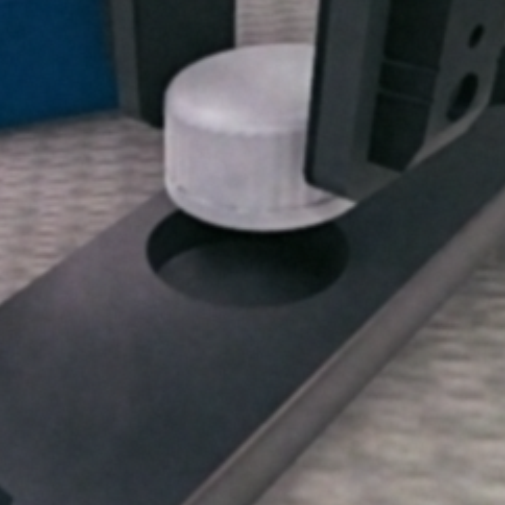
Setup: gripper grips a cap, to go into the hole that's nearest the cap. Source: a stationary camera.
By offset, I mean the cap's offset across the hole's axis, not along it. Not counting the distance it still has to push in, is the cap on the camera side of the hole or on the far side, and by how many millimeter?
On the far side, 6.9 mm.
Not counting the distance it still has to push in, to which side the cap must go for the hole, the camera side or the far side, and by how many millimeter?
To the camera side, 6.9 mm.
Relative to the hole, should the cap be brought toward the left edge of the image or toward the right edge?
It should be brought toward the left edge.
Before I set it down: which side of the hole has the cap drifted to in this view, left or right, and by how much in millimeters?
Right, 2.6 millimeters
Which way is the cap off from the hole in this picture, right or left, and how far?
Right, 2.6 mm
